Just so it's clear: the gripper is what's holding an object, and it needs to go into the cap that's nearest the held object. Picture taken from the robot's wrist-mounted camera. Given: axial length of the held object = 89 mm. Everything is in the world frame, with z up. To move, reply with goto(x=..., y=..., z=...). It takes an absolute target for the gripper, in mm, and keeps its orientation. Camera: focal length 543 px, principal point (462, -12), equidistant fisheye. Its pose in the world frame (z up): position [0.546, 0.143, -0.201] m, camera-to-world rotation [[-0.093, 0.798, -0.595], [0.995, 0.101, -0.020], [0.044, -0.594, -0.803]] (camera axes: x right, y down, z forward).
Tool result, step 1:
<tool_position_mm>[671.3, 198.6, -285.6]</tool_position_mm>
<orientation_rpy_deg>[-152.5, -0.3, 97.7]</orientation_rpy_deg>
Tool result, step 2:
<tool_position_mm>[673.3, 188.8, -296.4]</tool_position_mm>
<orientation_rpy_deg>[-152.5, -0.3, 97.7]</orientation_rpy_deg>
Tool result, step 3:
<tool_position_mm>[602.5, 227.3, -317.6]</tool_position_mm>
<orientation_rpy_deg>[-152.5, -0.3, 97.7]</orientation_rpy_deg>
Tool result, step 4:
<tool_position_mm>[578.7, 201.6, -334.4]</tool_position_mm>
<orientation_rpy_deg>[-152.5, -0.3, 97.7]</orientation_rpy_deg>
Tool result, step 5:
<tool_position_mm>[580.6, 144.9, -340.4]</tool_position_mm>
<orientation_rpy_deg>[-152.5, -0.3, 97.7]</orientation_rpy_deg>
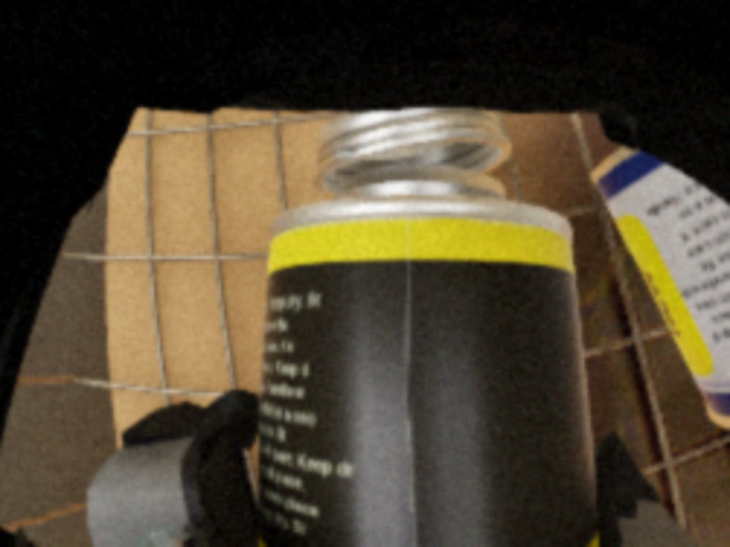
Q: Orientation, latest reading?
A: [-152.5, -0.3, 97.7]
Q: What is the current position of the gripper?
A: [580.6, 144.9, -340.4]
